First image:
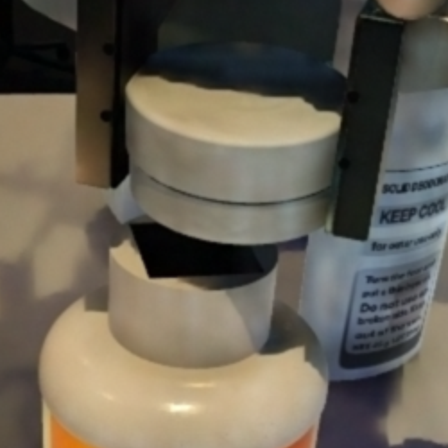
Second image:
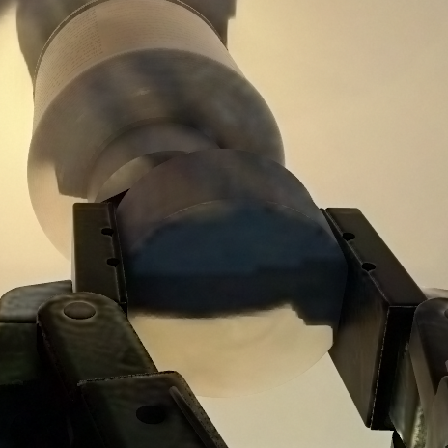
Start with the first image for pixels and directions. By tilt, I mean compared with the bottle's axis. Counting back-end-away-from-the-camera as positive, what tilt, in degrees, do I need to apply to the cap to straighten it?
5.7 degrees
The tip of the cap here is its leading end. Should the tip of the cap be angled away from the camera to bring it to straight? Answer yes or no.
no
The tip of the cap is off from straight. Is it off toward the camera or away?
away
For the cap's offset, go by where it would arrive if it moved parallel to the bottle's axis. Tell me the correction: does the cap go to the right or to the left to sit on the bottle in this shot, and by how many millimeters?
To the left, 6.8 millimeters
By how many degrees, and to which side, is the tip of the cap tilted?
1.7° to the right
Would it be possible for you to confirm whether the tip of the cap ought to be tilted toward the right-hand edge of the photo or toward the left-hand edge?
It ought to be tilted toward the left-hand edge.
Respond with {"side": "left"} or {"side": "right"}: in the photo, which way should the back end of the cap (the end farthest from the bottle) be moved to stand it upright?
{"side": "right"}
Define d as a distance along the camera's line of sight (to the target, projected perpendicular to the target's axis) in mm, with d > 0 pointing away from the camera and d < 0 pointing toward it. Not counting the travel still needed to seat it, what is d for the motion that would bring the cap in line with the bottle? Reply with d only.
-1.1
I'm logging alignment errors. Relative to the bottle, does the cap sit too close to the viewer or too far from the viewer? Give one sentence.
It sits too far from the viewer.
